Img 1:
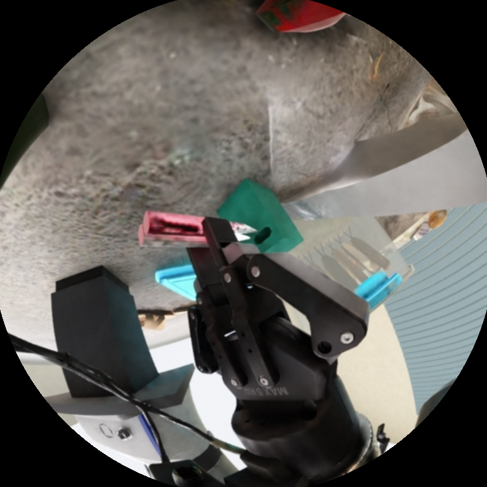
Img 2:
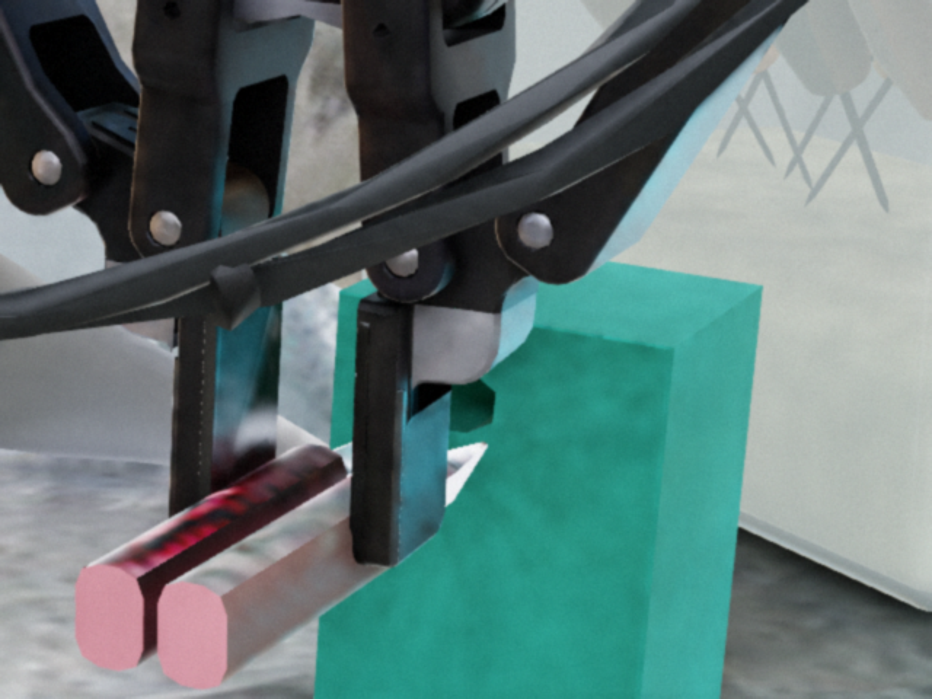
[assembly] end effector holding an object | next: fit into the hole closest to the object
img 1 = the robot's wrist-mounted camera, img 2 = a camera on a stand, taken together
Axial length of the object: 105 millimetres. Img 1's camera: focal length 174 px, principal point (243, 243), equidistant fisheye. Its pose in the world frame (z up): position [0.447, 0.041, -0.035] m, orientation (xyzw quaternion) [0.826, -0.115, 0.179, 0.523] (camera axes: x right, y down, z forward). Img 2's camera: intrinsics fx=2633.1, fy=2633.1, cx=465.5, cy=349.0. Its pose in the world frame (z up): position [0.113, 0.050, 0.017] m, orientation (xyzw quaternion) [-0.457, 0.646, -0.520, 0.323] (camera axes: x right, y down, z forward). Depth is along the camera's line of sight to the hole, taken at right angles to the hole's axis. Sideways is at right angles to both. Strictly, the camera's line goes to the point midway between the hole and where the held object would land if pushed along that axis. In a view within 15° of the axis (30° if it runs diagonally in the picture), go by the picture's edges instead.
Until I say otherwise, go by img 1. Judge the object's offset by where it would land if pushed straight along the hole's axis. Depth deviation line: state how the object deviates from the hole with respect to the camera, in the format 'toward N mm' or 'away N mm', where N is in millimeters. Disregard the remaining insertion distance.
away 7.9 mm
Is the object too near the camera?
No
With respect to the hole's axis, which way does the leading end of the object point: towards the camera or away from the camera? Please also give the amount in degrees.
Away, 0.4°
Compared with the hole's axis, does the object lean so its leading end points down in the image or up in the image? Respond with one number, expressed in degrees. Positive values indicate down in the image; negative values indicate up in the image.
-0.6
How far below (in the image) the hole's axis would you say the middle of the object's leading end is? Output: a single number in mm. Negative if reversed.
-0.3
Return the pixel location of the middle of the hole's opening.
(262, 235)
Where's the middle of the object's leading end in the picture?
(253, 234)
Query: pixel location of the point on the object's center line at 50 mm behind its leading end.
(213, 231)
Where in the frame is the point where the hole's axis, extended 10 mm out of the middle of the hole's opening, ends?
(256, 235)
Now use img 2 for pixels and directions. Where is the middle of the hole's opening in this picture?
(431, 396)
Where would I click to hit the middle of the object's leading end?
(454, 439)
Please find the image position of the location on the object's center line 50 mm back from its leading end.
(324, 519)
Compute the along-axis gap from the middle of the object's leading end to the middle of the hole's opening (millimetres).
3.4 mm
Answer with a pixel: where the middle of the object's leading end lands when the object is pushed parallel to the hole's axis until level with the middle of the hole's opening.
(462, 434)
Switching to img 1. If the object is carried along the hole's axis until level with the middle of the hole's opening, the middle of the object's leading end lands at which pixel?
(255, 234)
